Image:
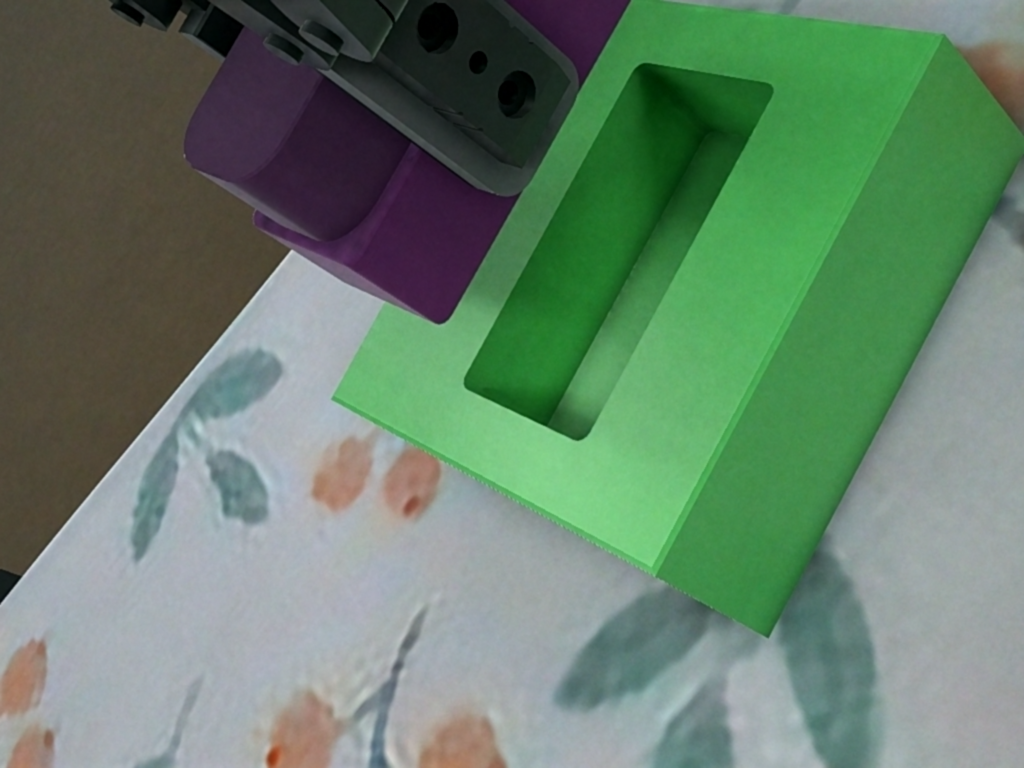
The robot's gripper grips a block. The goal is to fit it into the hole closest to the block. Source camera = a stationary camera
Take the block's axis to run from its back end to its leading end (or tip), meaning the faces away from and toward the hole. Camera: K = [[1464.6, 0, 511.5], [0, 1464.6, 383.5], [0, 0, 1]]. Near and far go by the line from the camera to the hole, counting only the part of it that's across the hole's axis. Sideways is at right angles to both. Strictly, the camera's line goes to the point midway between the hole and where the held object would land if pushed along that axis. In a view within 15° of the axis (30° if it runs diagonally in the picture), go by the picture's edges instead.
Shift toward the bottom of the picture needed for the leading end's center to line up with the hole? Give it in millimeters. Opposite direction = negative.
+1.5

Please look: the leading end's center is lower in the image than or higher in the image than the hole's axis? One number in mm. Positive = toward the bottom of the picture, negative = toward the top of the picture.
-1.5

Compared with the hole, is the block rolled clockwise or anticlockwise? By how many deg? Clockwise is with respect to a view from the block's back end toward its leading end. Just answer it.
1° clockwise

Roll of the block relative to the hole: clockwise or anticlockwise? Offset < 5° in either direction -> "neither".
neither

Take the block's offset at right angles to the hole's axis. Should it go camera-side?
Yes.

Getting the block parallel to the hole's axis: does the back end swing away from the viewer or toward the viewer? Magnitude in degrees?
1° toward

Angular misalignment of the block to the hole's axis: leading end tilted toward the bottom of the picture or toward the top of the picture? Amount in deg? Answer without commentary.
0°
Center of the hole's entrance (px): (612, 241)
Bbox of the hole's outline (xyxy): [459, 61, 778, 444]
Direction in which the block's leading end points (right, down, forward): [0.64, 0.41, 0.65]
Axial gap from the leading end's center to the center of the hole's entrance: 24.2 mm
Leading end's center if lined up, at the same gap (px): (519, 167)
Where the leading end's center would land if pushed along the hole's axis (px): (580, 204)
